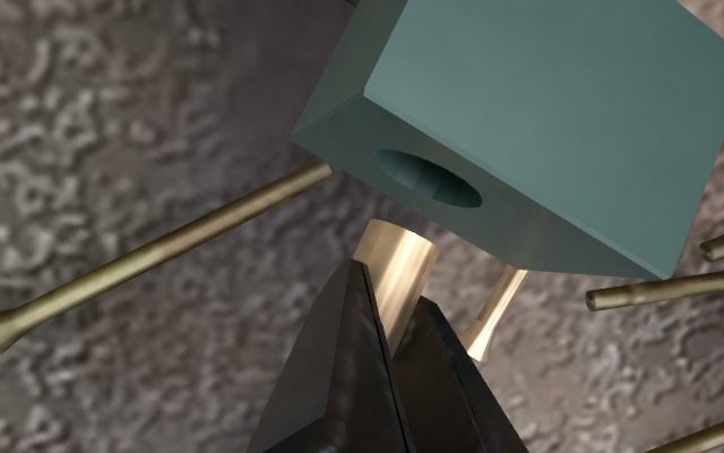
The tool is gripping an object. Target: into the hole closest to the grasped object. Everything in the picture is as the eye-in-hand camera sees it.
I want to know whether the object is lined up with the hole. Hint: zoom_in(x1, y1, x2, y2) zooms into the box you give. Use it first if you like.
zoom_in(300, 60, 550, 310)
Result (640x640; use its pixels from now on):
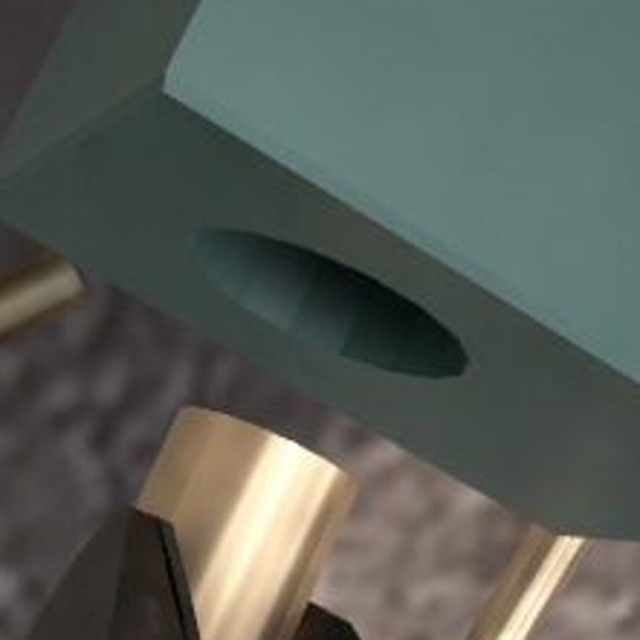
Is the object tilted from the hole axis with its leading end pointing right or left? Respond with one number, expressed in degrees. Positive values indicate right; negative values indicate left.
-1
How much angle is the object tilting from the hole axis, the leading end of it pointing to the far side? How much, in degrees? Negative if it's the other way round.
-1
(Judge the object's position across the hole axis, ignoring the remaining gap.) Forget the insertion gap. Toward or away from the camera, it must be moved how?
Away from the camera
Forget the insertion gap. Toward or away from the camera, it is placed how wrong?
Too much toward the camera
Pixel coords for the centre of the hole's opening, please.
(324, 306)
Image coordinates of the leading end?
(268, 450)
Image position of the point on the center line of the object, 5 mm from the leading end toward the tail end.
(220, 556)
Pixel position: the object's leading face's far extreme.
(261, 464)
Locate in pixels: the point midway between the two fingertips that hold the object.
(187, 564)
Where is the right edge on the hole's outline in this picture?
(467, 371)
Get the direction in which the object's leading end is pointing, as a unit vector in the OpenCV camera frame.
[0.42, -0.90, 0.15]
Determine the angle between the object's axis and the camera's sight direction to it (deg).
80 degrees
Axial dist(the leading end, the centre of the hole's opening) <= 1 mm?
No
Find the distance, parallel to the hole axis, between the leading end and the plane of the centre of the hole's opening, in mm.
7.5 mm
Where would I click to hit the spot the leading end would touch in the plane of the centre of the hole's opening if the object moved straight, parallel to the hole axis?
(340, 296)
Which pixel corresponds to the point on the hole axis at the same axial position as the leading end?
(255, 455)
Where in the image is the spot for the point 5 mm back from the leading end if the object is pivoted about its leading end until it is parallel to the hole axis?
(219, 555)
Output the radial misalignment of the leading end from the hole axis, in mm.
2.5 mm
